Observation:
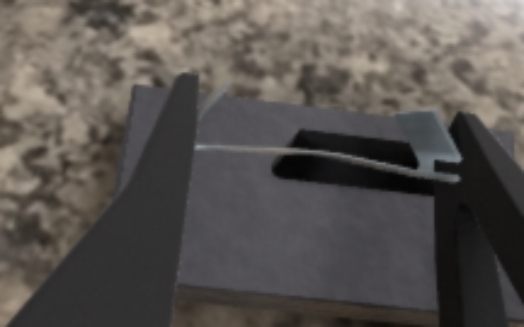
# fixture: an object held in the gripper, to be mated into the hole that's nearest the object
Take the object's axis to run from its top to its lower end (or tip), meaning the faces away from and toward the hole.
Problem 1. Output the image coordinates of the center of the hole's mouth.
x=373, y=163
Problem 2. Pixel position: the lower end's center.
x=304, y=130
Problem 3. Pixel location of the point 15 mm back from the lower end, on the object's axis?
x=321, y=130
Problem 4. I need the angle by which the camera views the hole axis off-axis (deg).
21.7
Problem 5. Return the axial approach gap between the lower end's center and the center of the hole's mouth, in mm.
40.0
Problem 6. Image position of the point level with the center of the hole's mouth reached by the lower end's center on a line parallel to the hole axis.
x=274, y=187
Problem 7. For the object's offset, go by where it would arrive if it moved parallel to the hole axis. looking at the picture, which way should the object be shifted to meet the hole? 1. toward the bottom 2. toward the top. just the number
2
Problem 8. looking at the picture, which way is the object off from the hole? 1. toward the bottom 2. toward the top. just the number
1
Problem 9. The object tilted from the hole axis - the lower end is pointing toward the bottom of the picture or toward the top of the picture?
Up
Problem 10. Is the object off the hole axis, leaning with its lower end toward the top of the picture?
Yes
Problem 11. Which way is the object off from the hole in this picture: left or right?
left
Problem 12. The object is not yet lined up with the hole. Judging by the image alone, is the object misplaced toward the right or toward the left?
Toward the left
